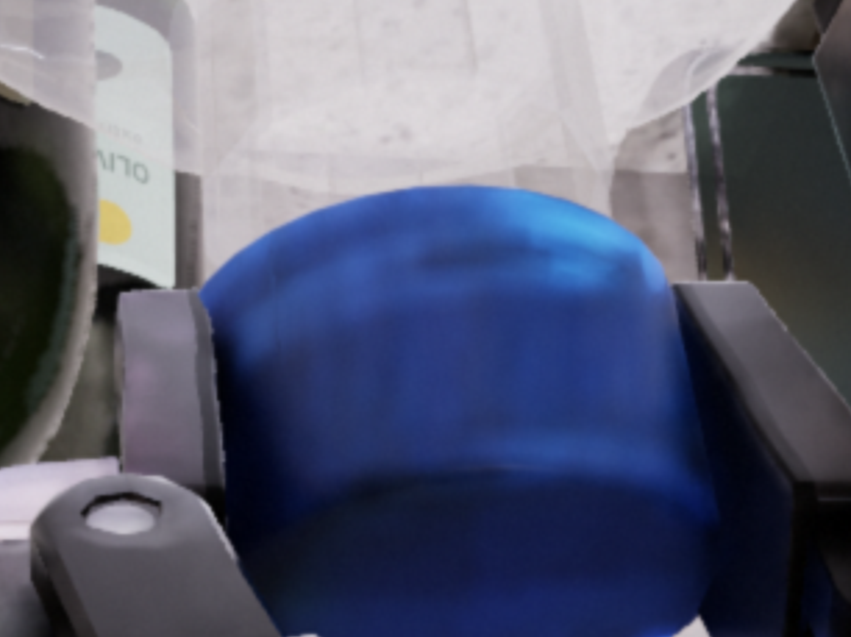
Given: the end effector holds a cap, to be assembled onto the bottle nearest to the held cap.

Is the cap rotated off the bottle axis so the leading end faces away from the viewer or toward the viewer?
toward
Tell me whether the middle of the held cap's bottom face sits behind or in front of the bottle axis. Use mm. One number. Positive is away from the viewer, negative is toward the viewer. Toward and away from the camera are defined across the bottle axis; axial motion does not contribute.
2.5
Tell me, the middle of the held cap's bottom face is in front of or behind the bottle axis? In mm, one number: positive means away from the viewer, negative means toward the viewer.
2.5
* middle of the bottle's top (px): (405, 212)
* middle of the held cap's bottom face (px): (421, 329)
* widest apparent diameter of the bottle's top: 412 px
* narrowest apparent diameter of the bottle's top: 264 px
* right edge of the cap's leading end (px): (671, 298)
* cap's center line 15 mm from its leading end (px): (440, 480)
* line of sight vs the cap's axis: 56°
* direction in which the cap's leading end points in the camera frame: [-0.03, -0.84, 0.54]
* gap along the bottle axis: 11.1 mm
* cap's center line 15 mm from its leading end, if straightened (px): (439, 475)
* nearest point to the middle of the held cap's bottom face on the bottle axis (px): (416, 312)
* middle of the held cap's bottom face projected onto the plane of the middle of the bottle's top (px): (409, 230)
